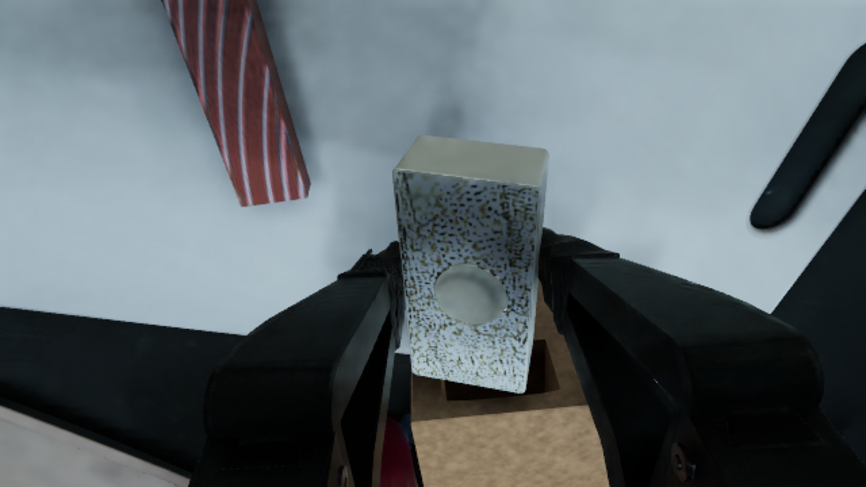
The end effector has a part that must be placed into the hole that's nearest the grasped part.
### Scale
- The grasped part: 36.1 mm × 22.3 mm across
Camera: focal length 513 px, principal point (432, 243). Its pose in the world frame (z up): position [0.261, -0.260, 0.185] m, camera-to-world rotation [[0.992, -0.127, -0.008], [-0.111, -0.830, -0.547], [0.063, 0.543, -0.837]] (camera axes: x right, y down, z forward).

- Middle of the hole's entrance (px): (496, 369)
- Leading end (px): (473, 359)
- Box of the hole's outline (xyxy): [439, 339, 561, 403]
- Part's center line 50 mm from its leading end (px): (473, 231)
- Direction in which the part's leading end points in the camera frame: [0.05, 0.82, 0.56]
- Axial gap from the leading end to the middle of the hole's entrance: 5 mm
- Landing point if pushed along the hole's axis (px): (474, 369)

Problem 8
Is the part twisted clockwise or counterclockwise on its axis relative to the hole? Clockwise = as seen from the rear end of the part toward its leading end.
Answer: Clockwise

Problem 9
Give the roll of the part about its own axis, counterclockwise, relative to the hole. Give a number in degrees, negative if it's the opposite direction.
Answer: -17

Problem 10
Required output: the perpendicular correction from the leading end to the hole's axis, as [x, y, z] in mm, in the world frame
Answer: [7.2, 0.0, 1.3]

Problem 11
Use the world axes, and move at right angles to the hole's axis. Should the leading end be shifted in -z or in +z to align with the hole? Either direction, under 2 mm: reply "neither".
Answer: neither

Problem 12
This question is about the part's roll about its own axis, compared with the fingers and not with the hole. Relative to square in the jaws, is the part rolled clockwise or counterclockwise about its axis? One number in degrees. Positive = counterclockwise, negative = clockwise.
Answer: -17

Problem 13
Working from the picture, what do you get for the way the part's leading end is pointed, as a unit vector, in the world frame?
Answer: [-0.06, -1.00, -0.02]

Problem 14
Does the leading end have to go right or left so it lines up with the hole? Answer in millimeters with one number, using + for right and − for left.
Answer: +7

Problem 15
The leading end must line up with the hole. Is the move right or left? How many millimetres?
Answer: Right, 7 mm

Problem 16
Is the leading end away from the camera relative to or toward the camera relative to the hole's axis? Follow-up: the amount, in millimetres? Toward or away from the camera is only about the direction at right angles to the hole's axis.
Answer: Away, 1 mm

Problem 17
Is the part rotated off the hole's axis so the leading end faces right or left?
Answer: Left

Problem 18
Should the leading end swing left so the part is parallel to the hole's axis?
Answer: No

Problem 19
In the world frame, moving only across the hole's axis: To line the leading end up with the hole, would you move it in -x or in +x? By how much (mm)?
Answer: +x, 7 mm
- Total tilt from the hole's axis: 4 degrees
